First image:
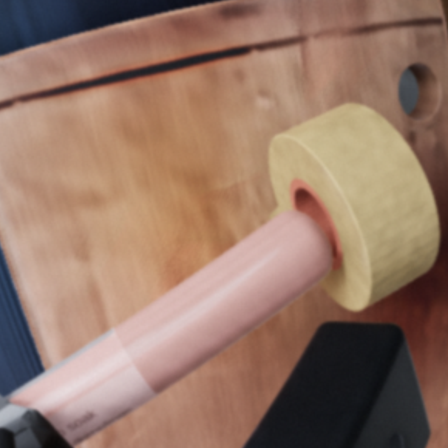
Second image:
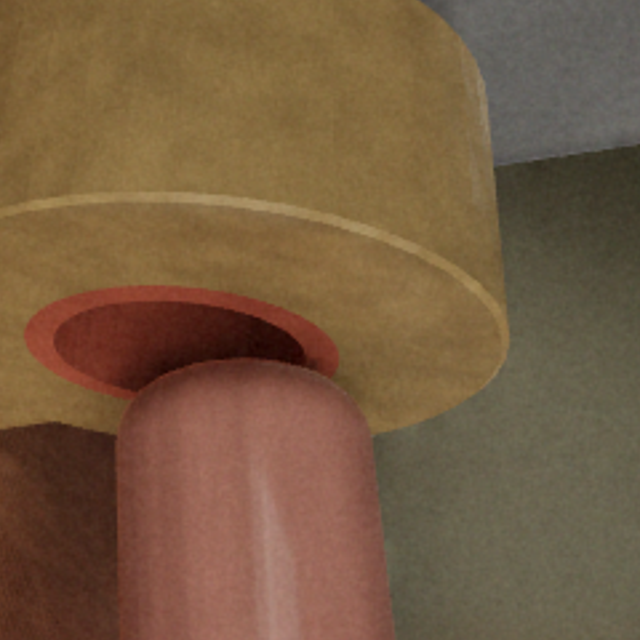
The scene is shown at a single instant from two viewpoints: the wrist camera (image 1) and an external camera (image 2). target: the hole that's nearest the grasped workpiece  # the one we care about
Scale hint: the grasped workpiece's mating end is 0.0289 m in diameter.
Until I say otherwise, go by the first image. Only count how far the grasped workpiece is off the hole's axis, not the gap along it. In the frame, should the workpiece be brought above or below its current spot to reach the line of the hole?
Above
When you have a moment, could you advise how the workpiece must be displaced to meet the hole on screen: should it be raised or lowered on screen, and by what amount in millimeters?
Raised, 3 mm
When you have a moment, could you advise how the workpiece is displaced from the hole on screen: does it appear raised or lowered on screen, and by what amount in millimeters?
Lowered, 3 mm
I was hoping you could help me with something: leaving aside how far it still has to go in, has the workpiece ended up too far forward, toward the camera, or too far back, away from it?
forward
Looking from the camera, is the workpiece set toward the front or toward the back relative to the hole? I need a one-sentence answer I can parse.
It is set toward the front.
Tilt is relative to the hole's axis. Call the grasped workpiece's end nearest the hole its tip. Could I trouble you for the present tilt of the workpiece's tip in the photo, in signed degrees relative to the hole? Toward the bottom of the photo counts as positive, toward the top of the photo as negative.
-9.1°
